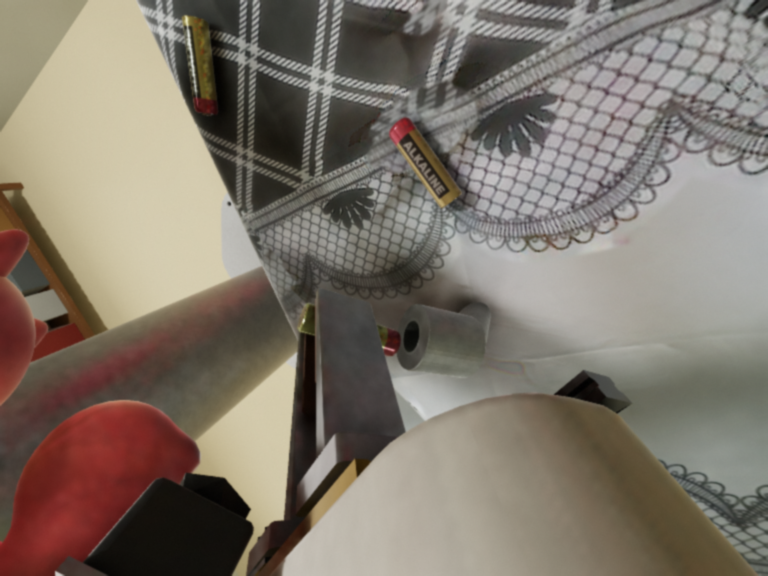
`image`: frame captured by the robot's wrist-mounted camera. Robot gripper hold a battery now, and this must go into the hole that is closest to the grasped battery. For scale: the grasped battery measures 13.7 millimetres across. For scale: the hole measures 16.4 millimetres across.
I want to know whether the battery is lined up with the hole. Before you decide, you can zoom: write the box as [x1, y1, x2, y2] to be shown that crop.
[360, 300, 460, 400]
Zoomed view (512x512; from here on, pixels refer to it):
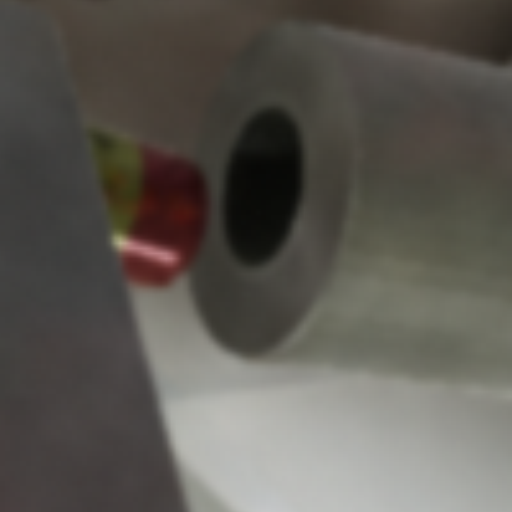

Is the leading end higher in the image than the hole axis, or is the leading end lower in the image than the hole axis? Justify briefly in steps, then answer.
Leading end at [190, 228], hole at [261, 186]
Gap along the axis ≈ 6.8 mm
Pushed straight in, it lands at [249, 238]
Its miss has a component of 53.5 px down in the image
Scale that way ≈ 9.95 px/mm
Offset = 53.5 / 9.95 = 5.4 mm
So: lower

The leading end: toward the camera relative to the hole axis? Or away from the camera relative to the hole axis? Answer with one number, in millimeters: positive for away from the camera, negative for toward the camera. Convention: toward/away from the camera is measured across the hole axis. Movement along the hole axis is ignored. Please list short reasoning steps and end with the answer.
Leading end at [190, 228], hole at [261, 186]
Gap along the axis ≈ 6.8 mm
Pushed straight in, it lands at [249, 238]
Its miss has a component of 3.3 px away from the camera
Scale that way ≈ 4.74 px/mm
Offset = 3.3 / 4.74 = 0.7 mm
So: 0.7

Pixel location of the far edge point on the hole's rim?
[224, 180]

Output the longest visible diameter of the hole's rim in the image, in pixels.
162 px

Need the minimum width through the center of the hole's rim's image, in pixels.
78 px

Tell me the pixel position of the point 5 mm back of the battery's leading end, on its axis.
[147, 215]

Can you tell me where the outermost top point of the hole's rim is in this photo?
[274, 106]

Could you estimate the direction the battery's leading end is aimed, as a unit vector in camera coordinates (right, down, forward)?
[0.88, 0.32, 0.35]

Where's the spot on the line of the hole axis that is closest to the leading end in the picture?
[202, 175]

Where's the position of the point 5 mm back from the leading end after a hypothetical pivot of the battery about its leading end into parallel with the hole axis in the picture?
[146, 220]
